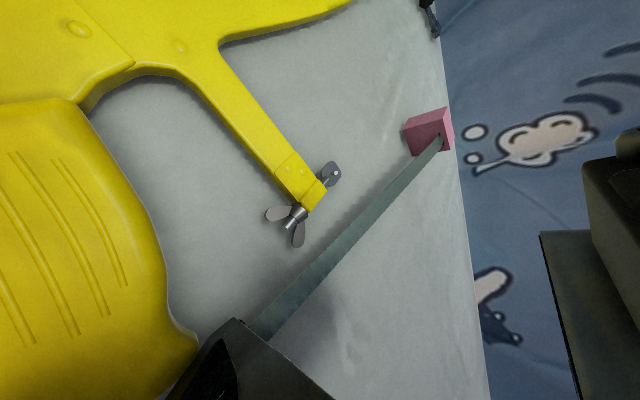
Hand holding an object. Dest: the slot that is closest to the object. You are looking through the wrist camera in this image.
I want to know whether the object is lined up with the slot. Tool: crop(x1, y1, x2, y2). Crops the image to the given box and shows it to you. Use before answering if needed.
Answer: crop(380, 90, 480, 190)
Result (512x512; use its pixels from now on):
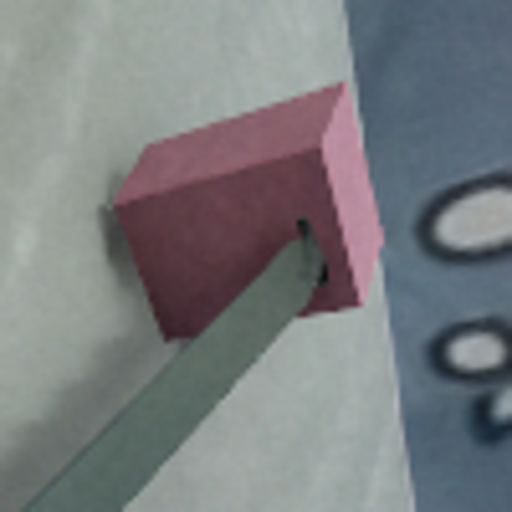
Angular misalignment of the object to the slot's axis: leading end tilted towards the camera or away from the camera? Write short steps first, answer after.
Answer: Leading end at [311, 260]
50 mm back along its center line: [187, 393]
If it were straight, that would be at [244, 445]
The difference has a component of 32.2 px towards the camera
At about 5.29 px/mm, that's 32.2 / 5.29 = 6.1 mm
Its tail end leans asin(6.1 / 50) = 7° that way, so its leading end points away from the camera
Answer: away
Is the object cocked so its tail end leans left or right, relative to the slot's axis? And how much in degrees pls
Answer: 11° left
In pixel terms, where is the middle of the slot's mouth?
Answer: [314, 252]
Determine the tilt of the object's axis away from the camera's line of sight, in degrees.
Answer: 27
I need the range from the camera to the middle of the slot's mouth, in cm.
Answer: 21.3 cm
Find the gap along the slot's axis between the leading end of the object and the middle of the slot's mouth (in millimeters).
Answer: 2.7
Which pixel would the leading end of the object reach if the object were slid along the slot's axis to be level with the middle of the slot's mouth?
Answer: [314, 252]
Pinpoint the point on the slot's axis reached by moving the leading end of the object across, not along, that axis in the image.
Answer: [311, 260]
